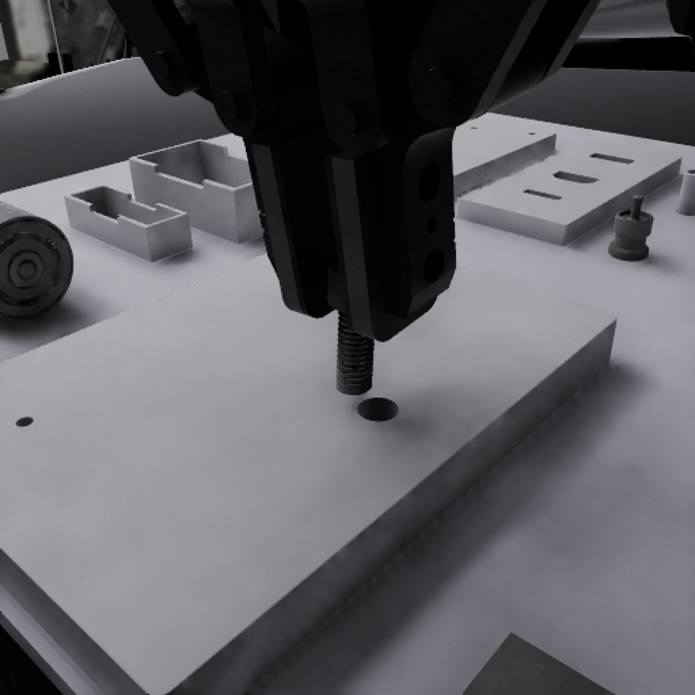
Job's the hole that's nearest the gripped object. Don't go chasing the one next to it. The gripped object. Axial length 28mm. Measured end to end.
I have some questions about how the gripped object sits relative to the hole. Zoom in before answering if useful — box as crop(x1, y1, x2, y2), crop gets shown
crop(280, 260, 450, 430)
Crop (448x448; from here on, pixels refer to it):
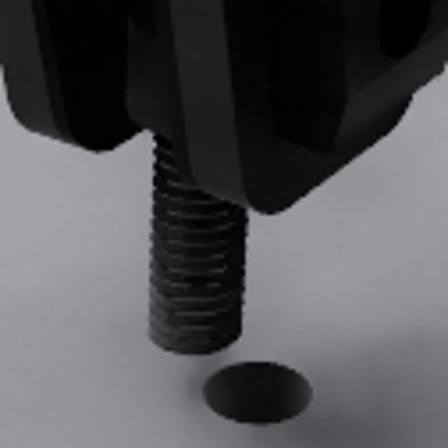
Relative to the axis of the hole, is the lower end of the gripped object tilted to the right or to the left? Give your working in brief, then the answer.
Lower end at (194, 334)
10 mm back along its center line: (199, 226)
If it were straight, that would be at (193, 229)
The difference has a component of 5.7 px to the right
At about 12.31 px/mm, that's 5.7 / 12.31 = 0.5 mm
Its back end leans asin(0.5 / 10) = 3° that way, so its lower end points to the left
Answer: left
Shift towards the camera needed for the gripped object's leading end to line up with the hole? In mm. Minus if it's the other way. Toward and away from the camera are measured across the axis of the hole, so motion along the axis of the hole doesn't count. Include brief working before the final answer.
Lower end at (194, 334), hole at (258, 391)
Gap along the axis ≈ 4.0 mm
Pushed straight in, it lands at (195, 373)
Its miss has a component of 17.5 px further from the camera
Scale that way ≈ 6.82 px/mm
Offset = 17.5 / 6.82 = 2.6 mm
Answer: 2.6
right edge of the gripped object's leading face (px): (242, 336)
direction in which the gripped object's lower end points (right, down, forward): [-0.04, 0.90, 0.44]
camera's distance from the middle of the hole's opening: 16.4 cm
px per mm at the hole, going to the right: 12.0
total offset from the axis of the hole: 5.9 mm
